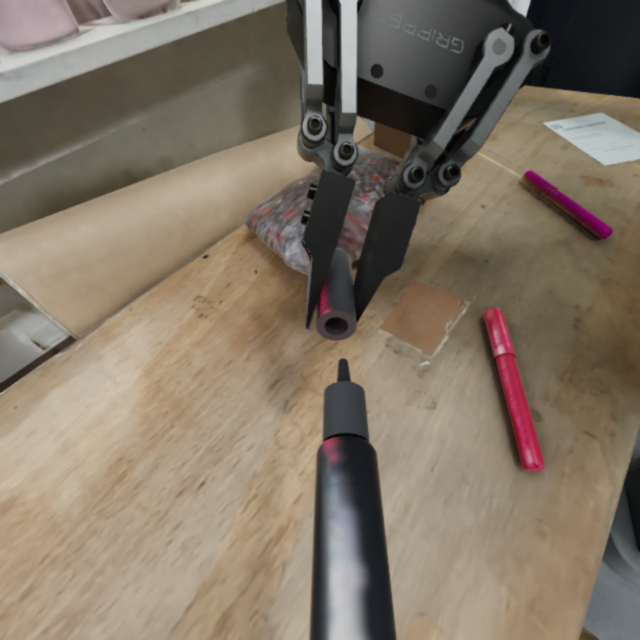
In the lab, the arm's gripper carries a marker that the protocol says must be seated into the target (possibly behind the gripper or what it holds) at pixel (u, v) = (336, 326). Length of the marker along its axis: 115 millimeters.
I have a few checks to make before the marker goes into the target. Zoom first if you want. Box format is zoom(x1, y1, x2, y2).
zoom(230, 210, 480, 460)
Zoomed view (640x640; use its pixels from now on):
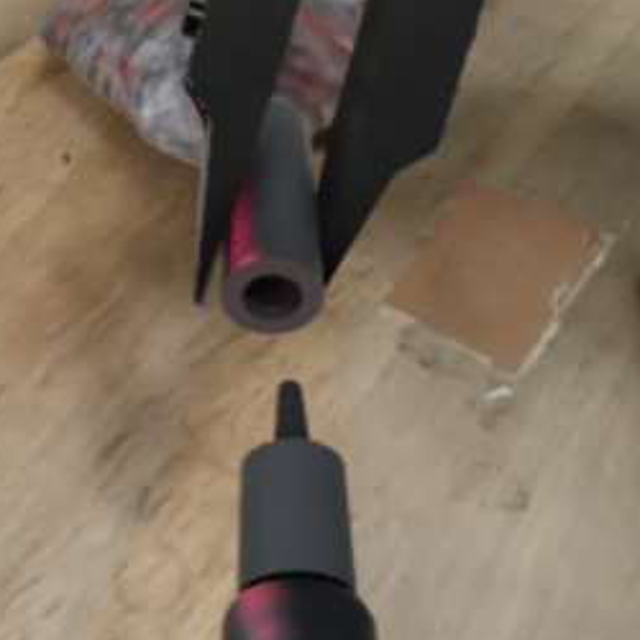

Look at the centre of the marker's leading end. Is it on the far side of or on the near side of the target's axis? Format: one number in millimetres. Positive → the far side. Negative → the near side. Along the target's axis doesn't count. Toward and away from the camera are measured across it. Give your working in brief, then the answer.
Leading end at (289, 386), target at (272, 297)
Gap along the axis ≈ 22.5 mm
Pushed straight in, it lands at (285, 267)
Its miss has a component of 30.1 px to the near side
Scale that way ≈ 5.17 px/mm
Offset = 30.1 / 5.17 = 5.8 mm
So: -5.8
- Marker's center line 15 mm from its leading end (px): (293, 491)
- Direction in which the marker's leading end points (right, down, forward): [0.03, -0.66, 0.75]
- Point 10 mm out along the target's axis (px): (272, 346)
